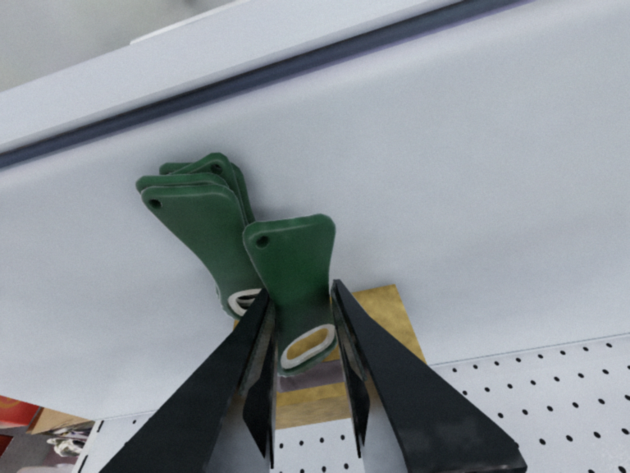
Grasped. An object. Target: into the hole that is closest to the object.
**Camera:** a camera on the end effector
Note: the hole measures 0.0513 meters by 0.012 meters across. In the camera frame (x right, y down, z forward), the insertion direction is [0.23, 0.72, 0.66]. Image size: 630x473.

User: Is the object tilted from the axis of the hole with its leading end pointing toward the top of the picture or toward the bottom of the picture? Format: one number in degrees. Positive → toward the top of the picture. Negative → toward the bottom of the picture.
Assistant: -5.1

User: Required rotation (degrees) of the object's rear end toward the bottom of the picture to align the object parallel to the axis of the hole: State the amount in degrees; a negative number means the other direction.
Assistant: 5.1

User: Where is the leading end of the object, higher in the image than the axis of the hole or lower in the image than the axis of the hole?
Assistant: higher

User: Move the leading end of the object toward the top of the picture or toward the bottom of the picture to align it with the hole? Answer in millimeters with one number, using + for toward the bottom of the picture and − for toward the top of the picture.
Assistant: 2.8

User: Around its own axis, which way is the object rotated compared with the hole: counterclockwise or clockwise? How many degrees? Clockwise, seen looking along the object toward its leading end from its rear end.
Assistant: counterclockwise, 25.6°

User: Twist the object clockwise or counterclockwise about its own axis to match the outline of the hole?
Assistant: clockwise

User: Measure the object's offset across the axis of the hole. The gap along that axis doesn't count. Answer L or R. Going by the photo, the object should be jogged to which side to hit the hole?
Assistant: R

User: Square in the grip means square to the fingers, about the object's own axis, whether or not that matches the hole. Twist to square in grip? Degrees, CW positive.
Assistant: +25.5°

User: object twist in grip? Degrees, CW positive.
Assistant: -25.5°

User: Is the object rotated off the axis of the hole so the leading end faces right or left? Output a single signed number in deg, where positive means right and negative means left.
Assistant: -9.2

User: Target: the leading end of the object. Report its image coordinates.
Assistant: [310, 365]

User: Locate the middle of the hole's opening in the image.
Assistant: [319, 374]

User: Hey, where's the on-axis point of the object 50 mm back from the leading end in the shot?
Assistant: [302, 316]

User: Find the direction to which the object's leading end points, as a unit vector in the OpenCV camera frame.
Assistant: [0.07, 0.79, 0.61]

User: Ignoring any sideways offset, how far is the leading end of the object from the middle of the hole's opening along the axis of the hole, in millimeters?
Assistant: 8.1 mm

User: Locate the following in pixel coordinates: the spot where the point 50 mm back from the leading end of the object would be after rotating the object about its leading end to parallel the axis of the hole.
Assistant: [285, 325]

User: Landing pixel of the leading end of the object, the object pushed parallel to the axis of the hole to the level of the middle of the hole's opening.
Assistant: [313, 369]
